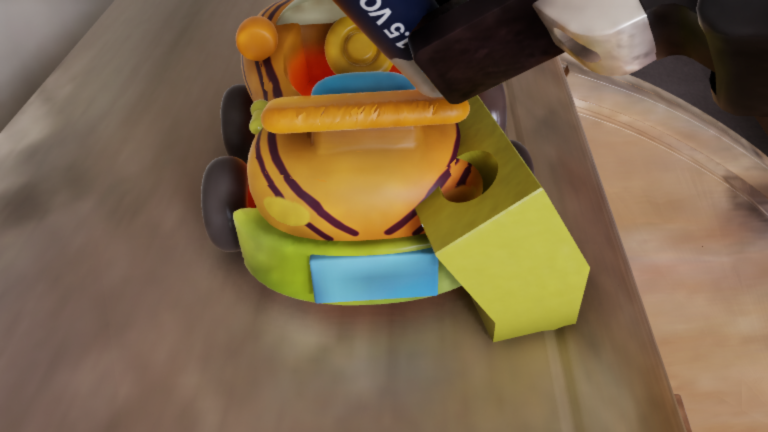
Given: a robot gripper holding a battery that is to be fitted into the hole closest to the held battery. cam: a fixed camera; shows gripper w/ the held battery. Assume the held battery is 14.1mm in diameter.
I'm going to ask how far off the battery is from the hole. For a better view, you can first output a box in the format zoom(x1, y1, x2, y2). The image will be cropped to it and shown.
zoom(280, 0, 620, 340)
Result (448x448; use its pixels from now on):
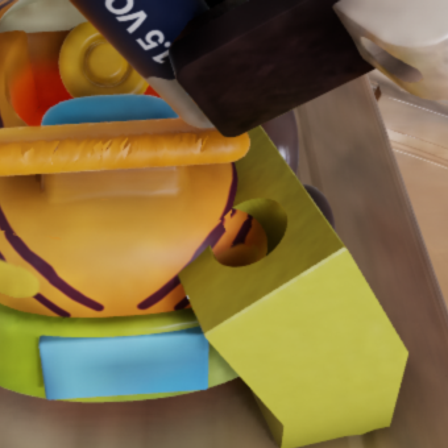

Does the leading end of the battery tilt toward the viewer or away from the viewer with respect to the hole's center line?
away

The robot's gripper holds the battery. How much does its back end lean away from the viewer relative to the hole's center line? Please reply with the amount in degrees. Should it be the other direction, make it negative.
-17
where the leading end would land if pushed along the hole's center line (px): x=273, y=183

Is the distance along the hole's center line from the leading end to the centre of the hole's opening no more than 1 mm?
no

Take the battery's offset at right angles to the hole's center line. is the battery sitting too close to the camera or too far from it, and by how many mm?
too far from the camera, 7.0 mm

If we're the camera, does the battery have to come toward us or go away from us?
toward us
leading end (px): x=217, y=93
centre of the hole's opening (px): x=247, y=231
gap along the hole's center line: 23.6 mm
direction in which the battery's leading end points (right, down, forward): [0.47, 0.29, 0.83]
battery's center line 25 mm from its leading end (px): x=147, y=9
